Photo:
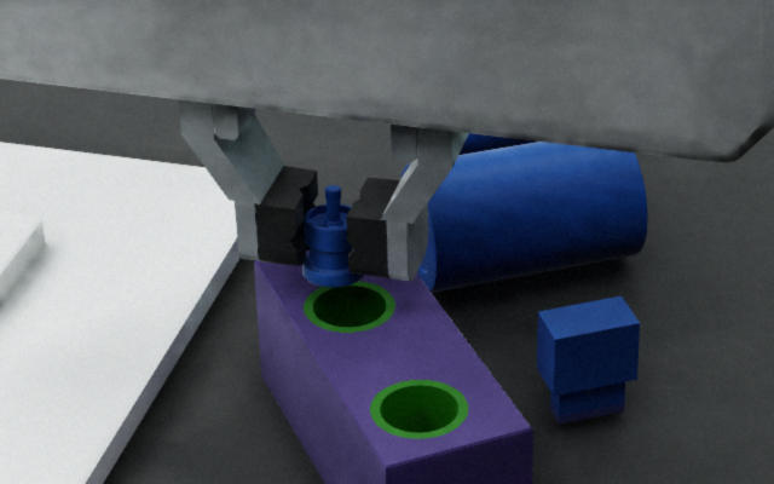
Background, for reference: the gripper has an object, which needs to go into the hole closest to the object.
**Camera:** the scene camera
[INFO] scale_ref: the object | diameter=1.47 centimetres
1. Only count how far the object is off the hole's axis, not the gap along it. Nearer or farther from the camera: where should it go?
nearer
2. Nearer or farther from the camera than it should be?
farther
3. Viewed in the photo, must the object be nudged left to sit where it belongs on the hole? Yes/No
No
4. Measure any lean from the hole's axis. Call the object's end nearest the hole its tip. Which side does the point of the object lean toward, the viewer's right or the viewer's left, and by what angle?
The viewer's left, 1.7°
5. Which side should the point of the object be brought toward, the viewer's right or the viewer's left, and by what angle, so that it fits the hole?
The viewer's right, 1.7°
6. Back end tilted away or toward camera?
away
